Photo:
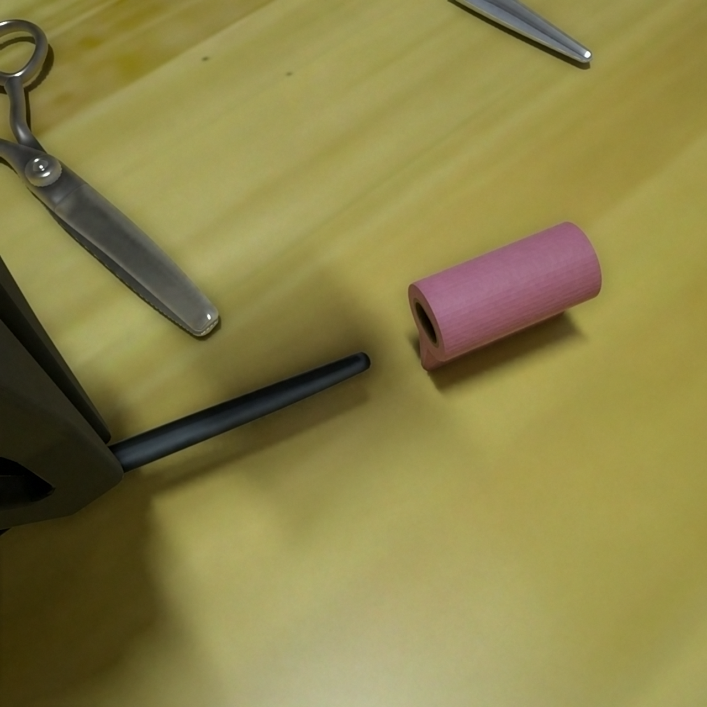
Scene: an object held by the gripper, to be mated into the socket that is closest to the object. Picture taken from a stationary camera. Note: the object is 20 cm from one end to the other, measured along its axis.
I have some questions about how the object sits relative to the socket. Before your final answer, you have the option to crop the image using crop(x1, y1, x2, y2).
crop(160, 280, 480, 600)
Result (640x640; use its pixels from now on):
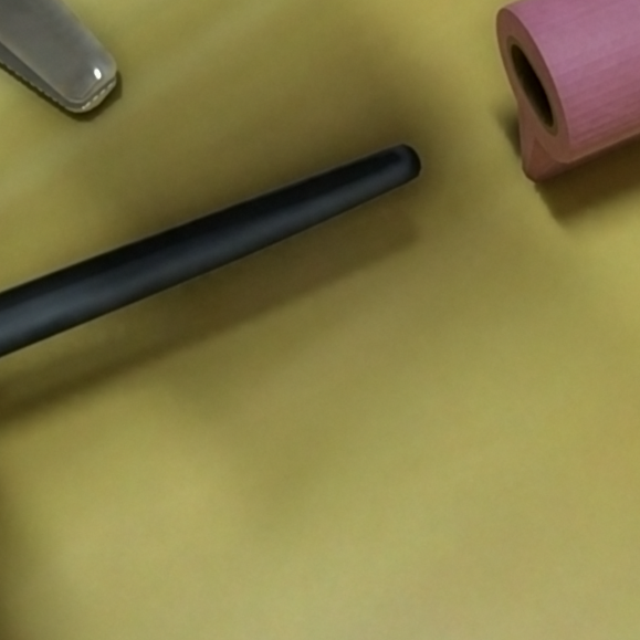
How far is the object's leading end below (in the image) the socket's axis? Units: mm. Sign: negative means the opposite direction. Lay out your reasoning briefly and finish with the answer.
Leading end at [418, 156], socket at [531, 85]
Gap along the axis ≈ 14.2 mm
Pushed straight in, it lands at [540, 106]
Its miss has a component of 22.6 px down in the image
Scale that way ≈ 9.42 px/mm
Offset = 22.6 / 9.42 = 2.4 mm
Answer: 2.4
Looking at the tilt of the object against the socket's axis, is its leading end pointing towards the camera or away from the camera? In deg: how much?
0°
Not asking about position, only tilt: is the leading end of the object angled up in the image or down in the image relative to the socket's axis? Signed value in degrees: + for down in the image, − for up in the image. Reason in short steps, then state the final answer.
Leading end at [418, 156]
30 mm back along its center line: [148, 262]
If it were straight, that would be at [150, 267]
The difference has a component of 5.7 px up in the image
At about 9.83 px/mm, that's 5.7 / 9.83 = 0.6 mm
Its back end leans asin(0.6 / 30) = 1° that way, so its leading end points down in the image
Answer: 1
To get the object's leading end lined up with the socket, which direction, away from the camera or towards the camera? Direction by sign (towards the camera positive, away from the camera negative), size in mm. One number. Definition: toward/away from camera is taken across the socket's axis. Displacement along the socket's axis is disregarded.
-0.1
